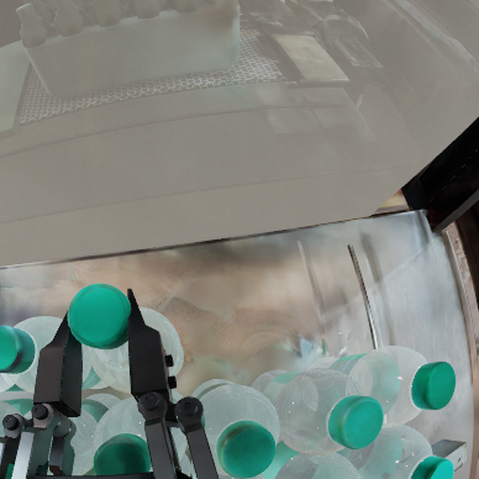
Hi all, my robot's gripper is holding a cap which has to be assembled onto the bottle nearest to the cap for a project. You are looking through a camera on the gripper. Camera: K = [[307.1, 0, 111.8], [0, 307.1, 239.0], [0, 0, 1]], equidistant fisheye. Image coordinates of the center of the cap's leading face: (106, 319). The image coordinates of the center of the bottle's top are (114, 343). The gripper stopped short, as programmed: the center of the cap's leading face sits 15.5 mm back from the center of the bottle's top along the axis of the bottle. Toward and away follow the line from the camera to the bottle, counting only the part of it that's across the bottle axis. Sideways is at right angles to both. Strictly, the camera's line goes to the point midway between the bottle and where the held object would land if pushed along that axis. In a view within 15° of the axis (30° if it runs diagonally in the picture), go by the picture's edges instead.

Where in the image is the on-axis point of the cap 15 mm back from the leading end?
(98, 315)
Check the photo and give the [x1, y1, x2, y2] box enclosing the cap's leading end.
[78, 290, 136, 349]
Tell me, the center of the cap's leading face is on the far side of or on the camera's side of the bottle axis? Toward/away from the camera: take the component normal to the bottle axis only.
Far side
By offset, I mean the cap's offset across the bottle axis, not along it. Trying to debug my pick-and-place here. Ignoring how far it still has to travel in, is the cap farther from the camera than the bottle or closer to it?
Farther
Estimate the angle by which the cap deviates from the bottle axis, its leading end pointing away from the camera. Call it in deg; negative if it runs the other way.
0
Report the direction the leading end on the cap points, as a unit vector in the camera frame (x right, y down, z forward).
[0.24, 0.39, 0.89]
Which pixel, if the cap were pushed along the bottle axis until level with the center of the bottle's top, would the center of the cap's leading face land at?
(114, 324)
